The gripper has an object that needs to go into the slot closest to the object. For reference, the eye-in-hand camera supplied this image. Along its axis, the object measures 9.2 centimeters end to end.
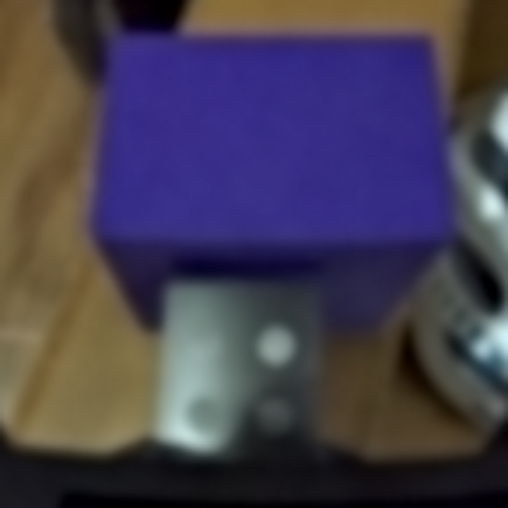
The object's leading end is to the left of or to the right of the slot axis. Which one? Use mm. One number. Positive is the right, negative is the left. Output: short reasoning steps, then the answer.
Leading end at x=243, y=285, slot at x=247, y=265
Gap along the axis ≈ 3.5 mm
Pushed straight in, it lands at x=243, y=270
Its miss has a component of 3.8 px to the left
Scale that way ≈ 4.72 px/mm
Offset = 3.8 / 4.72 = 0.8 mm
Answer: -0.8
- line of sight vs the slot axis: 74°
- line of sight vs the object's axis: 75°
